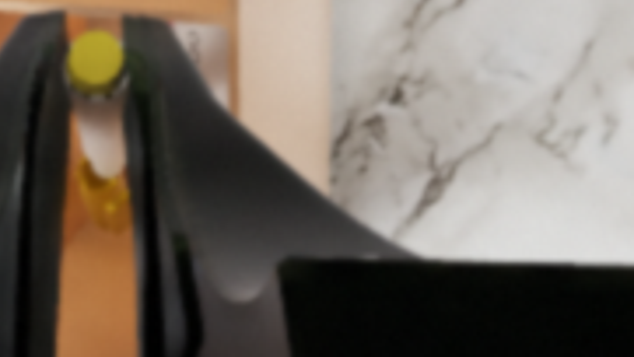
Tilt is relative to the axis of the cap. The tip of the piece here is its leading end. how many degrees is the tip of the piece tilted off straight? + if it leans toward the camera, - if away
-14°
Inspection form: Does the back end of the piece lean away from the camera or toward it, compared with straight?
The back end leans 14° toward the camera.
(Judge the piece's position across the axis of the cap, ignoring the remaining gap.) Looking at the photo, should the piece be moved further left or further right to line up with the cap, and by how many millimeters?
Further left, 2.7 mm
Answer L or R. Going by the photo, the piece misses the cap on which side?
R
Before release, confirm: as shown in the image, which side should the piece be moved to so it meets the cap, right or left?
Left
